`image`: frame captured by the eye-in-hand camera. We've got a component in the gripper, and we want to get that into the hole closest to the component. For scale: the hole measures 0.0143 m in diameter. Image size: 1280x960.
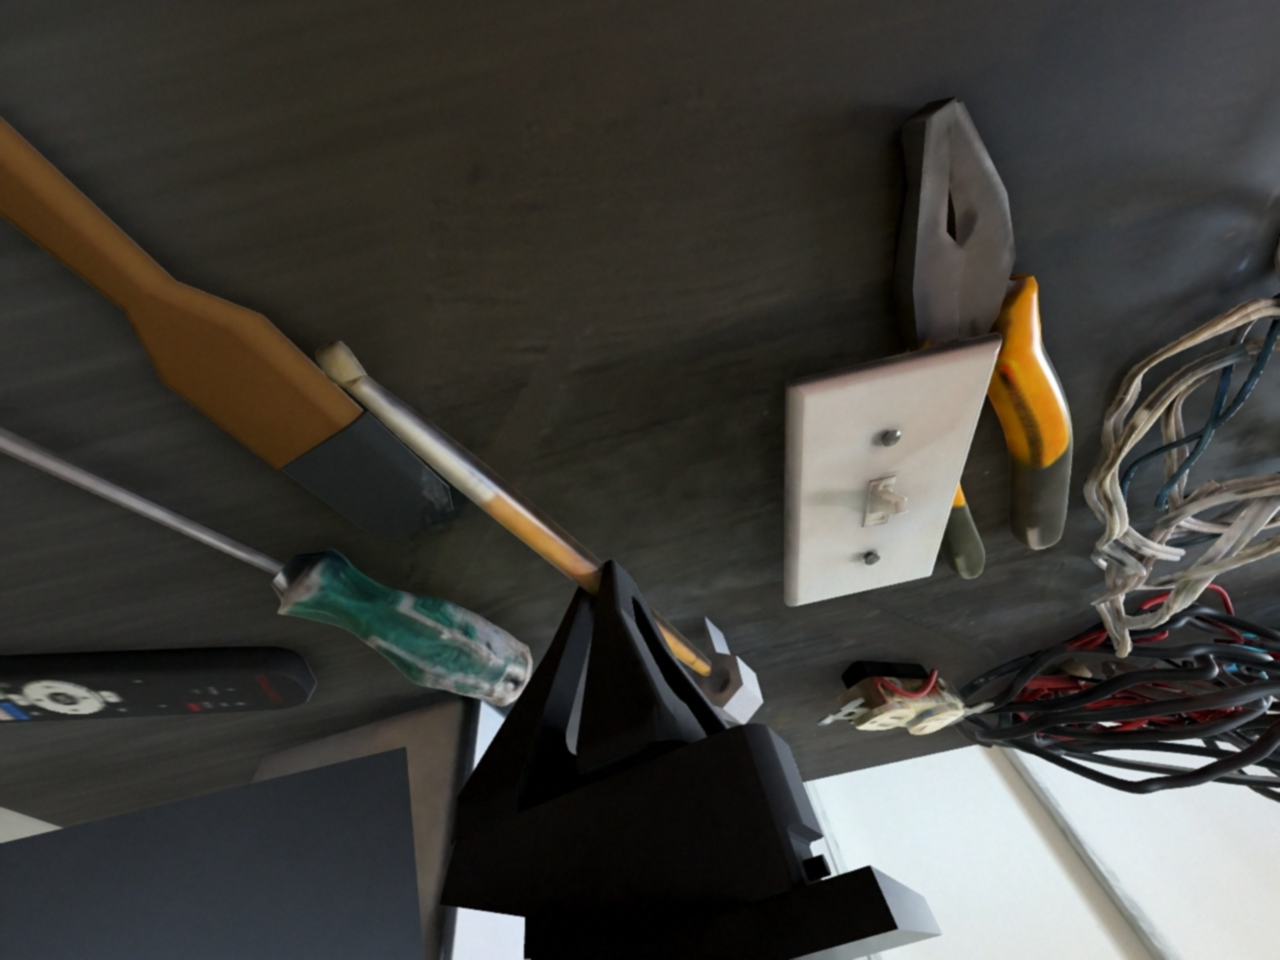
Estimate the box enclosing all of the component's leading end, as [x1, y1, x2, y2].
[700, 661, 714, 676]
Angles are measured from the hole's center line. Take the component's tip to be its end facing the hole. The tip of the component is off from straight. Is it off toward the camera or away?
away
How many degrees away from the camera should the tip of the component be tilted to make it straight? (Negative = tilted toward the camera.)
-7°
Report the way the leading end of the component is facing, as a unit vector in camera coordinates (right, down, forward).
[0.50, 0.60, 0.62]
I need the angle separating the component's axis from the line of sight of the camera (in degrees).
29
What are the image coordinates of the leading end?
(707, 669)
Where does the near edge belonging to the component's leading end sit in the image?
(712, 673)
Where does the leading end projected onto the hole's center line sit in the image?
(714, 676)
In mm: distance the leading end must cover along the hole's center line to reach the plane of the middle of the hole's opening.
1.9 mm
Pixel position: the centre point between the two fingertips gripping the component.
(605, 578)
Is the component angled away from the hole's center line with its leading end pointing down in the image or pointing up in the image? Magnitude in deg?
1° up
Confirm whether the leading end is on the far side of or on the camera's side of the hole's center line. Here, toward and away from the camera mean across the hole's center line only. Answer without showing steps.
Far side
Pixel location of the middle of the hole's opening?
(716, 678)
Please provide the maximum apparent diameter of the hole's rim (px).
31
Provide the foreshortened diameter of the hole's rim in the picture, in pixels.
26
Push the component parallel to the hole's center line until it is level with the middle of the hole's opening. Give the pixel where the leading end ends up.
(709, 670)
